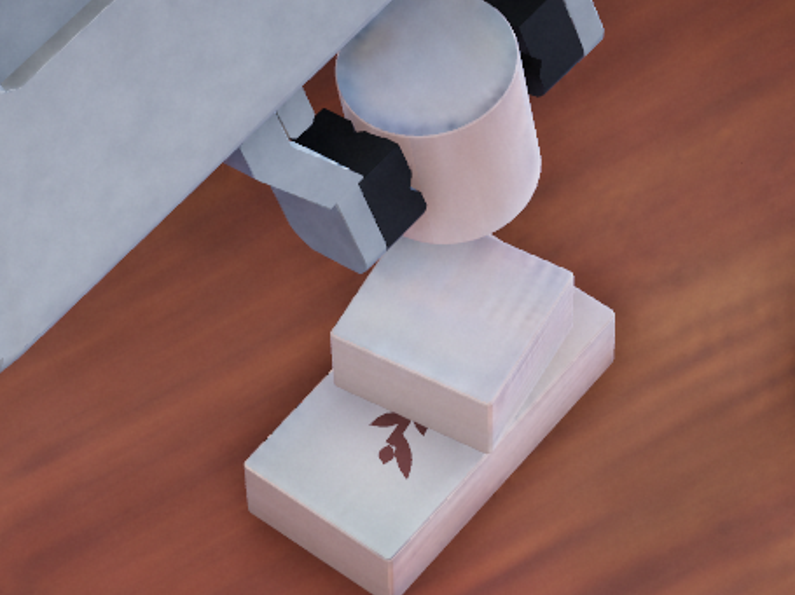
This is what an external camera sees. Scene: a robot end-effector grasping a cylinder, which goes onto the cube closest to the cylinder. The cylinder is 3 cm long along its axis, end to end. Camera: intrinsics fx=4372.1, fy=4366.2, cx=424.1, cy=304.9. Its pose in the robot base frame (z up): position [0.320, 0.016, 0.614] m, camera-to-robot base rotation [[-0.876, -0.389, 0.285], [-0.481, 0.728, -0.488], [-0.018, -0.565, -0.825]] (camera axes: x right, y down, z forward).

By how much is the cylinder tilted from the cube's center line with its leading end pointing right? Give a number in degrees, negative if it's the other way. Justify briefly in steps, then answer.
Leading end at [451, 171]
20 mm back along its center line: [434, 98]
If it were straight, that would be at [450, 96]
The difference has a component of 15.3 px left
At about 6.35 px/mm, that's 15.3 / 6.35 = 2.4 mm
Its top leans asin(2.4 / 20) = 7° that way, so its leading end points right
Answer: 7
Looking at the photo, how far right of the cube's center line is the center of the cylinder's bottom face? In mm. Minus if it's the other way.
0.4
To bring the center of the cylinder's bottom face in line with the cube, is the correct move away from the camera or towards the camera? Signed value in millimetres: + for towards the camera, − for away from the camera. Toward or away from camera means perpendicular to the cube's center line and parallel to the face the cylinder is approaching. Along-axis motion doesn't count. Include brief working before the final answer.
Leading end at [451, 171], cube at [452, 302]
Gap along the axis ≈ 14.4 mm
Pushed straight on, it lands at [452, 223]
Its miss has a component of 79.5 px away from the camera
Scale that way ≈ 5.02 px/mm
Offset = 79.5 / 5.02 = 15.8 mm
Answer: 15.8
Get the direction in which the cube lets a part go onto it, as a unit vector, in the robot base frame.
[0.00, 0.00, -1.00]
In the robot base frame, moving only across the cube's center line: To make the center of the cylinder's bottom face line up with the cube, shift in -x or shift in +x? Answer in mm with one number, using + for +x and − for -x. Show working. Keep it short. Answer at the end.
Move right ≈ -0.4 mm, along [-0.87, -0.49, 0.00]
Move away from the camera ≈ -15.8 mm, along [0.49, -0.87, 0.00]
x: -0.4 × -0.87 + -15.8 × 0.49 = -7.4 mm
Answer: -7.4
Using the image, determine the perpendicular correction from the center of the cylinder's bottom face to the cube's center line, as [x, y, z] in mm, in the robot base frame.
[-7.5, 13.9, 0.0]
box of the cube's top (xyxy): [326, 201, 577, 407]
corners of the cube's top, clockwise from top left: [415, 201], [577, 271], [490, 407], [326, 333]
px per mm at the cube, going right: 6.2
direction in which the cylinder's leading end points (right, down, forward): [0.14, 0.55, 0.82]
